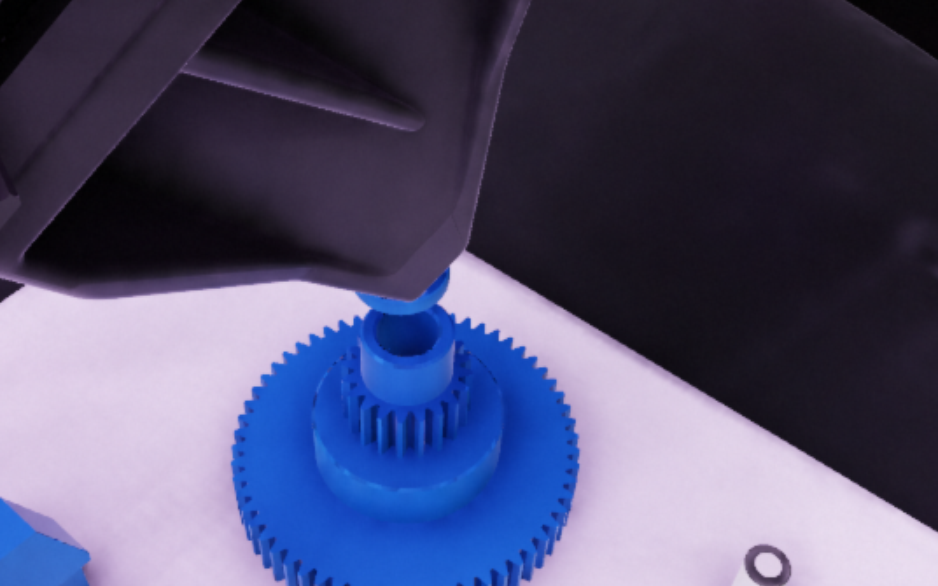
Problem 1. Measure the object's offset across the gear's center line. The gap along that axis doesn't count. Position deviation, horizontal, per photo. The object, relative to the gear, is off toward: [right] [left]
Left
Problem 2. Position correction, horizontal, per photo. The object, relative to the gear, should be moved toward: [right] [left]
Right
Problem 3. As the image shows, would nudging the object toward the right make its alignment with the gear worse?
No
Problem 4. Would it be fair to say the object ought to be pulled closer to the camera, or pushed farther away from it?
pushed
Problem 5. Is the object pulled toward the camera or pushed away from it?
pulled
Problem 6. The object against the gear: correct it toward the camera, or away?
away
